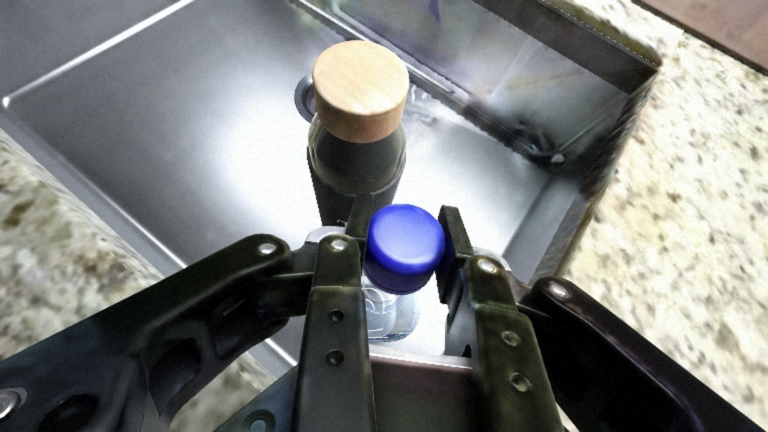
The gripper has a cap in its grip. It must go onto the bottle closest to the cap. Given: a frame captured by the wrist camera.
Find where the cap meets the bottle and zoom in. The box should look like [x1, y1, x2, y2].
[350, 210, 480, 340]
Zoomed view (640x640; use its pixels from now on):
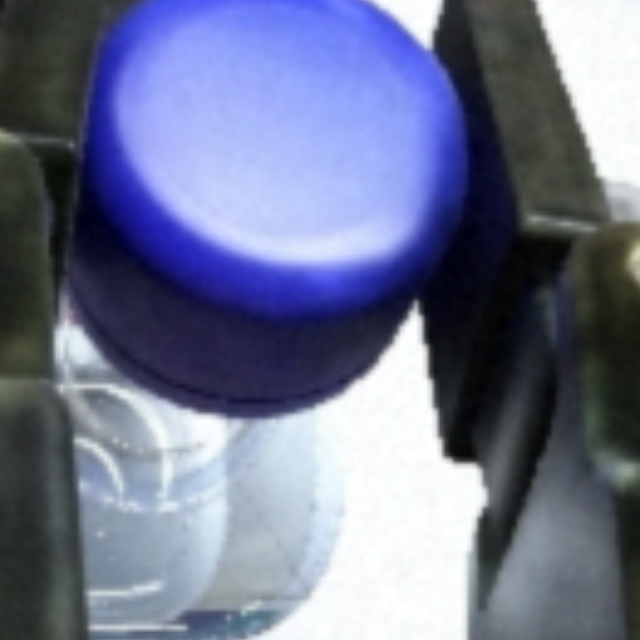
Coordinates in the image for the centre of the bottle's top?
(168, 346)
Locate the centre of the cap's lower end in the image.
(235, 243)
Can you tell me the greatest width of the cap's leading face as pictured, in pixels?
364 px
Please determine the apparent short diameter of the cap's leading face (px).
324 px
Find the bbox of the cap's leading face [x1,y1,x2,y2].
[54, 88, 412, 420]
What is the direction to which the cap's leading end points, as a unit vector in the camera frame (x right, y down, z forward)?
[-0.11, 0.55, 0.83]
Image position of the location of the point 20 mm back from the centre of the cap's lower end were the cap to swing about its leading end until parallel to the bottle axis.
(277, 181)
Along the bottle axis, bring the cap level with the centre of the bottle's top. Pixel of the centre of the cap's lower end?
(181, 324)
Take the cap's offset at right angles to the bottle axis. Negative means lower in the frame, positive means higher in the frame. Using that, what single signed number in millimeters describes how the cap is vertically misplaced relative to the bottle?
+2.4 mm
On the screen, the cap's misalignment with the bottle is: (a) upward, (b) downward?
(a) upward
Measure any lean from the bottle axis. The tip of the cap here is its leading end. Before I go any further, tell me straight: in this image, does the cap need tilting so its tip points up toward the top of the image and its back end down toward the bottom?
Yes
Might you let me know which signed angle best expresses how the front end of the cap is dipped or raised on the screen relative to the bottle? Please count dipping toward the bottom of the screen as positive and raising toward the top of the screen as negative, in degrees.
+12°
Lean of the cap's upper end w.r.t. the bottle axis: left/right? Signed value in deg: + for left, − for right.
0
